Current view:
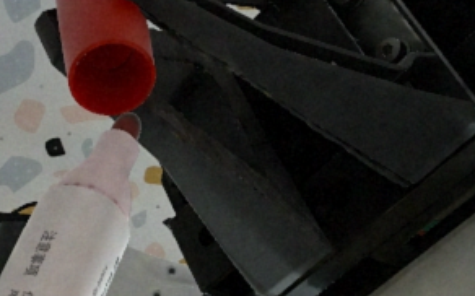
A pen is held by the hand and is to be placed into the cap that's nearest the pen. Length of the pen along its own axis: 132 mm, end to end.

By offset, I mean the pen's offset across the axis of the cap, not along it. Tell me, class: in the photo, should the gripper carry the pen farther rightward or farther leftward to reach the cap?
It should carry it farther leftward.
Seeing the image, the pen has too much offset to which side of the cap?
The right
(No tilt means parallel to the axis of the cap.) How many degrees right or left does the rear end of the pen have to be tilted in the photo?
23° right.
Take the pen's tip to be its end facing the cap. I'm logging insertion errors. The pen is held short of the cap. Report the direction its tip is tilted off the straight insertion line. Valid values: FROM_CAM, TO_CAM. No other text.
TO_CAM
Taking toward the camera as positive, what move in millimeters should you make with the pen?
2.1 mm
